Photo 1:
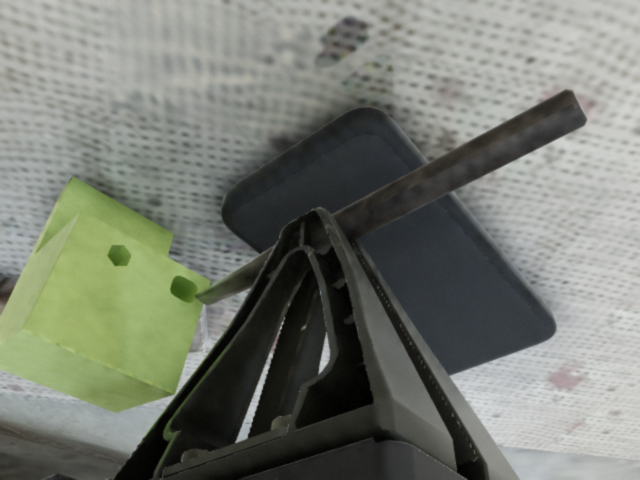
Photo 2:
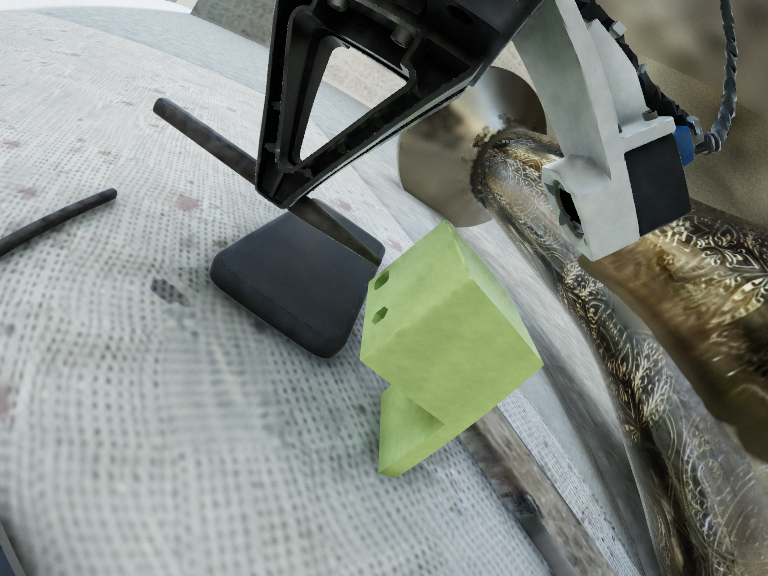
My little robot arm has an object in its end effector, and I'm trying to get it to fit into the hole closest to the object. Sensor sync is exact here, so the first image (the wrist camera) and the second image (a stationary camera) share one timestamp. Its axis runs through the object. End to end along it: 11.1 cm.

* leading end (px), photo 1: [202, 300]
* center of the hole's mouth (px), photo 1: [184, 289]
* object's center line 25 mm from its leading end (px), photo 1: [265, 267]
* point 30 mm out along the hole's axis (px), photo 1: [242, 257]
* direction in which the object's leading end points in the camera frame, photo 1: [-0.78, 0.40, 0.47]
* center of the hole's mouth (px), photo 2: [381, 280]
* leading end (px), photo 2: [380, 263]
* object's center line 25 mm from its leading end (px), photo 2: [322, 221]
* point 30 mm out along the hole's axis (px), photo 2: [317, 220]
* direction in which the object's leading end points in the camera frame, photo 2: [0.80, 0.58, 0.14]
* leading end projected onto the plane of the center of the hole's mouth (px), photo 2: [386, 270]
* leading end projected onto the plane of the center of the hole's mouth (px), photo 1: [196, 303]
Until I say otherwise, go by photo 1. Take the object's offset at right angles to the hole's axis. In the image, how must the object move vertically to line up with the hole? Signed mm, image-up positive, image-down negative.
+5.3 mm
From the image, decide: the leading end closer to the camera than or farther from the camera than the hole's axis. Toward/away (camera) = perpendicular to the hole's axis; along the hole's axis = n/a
farther
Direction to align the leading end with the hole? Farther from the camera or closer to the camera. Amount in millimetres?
1.4 mm closer
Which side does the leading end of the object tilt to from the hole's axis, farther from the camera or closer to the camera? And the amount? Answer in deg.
14 degrees closer
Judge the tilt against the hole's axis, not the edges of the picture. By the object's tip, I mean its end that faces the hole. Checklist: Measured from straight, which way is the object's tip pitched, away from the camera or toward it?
The tip is pitched 14° toward the camera.
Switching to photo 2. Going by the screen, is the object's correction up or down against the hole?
The correction is down on the screen.
